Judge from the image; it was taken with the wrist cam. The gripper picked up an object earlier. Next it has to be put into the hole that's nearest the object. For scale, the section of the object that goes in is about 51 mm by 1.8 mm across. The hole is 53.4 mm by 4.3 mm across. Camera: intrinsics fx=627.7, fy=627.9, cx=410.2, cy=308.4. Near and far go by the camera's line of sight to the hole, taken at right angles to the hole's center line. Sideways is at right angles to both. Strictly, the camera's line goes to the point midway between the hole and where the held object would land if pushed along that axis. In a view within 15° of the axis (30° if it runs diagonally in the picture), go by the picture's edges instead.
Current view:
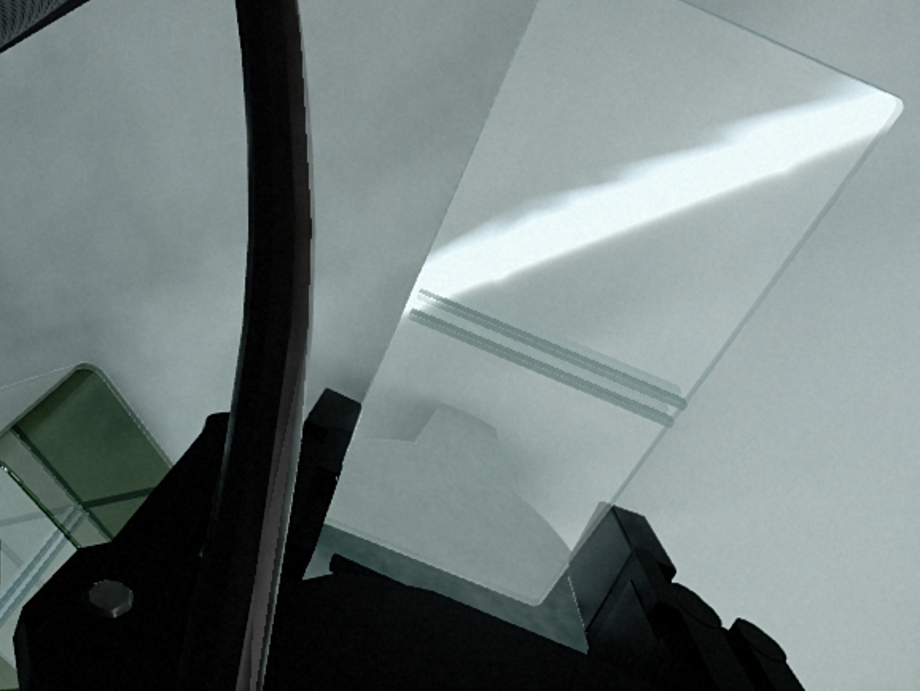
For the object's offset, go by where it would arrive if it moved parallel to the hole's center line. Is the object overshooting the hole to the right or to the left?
left
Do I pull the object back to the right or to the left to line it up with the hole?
right
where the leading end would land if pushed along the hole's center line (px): [411, 579]
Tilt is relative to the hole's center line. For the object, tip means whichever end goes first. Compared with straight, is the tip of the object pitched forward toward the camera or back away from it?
The tip is pitched forward toward the camera.
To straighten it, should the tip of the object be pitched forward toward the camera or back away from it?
The tip should be pitched back away from the camera.
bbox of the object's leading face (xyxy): [313, 513, 536, 608]
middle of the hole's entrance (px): [445, 612]
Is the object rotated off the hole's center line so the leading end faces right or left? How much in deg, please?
7° right
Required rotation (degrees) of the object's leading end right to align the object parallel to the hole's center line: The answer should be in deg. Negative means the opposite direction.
-7
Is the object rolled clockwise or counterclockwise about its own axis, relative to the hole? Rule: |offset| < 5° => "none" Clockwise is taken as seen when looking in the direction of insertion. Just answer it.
none
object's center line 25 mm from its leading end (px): [474, 477]
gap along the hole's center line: 7.2 mm
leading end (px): [426, 561]
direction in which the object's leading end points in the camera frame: [-0.36, 0.82, 0.44]
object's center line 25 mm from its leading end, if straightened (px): [483, 490]
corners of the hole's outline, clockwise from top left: [333, 552], [554, 651], [555, 671], [327, 570]
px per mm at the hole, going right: 5.0
